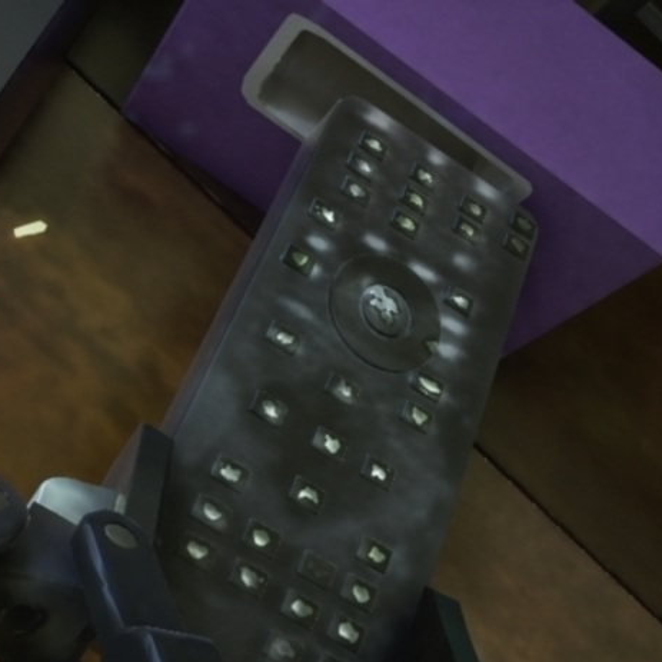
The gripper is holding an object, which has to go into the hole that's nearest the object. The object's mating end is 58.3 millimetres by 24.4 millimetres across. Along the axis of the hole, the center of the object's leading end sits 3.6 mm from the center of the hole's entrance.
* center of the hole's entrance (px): (381, 139)
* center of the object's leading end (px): (422, 176)
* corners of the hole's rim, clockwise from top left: (305, 23), (519, 182), (447, 239), (250, 98)
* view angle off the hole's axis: 43 degrees
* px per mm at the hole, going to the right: 4.1
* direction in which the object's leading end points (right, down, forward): [0.36, -0.77, 0.52]
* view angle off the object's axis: 47 degrees
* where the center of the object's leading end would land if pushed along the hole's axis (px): (426, 167)
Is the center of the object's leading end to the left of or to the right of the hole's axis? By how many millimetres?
12.9 mm right
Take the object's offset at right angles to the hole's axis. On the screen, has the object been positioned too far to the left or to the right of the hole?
It has been positioned too far to the right.
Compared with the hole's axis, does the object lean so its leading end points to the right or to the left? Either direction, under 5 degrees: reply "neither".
neither
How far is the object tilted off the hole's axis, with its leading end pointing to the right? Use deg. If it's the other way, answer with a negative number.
-1
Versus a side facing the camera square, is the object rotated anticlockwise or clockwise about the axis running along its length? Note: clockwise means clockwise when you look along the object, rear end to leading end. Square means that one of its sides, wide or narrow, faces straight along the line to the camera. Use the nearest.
clockwise
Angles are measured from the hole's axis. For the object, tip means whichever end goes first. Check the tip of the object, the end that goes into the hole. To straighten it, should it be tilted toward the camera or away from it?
Away from it
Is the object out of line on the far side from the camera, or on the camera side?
On the far side from the camera, 2.5 mm.
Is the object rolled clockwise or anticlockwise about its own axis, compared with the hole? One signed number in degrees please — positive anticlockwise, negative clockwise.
1
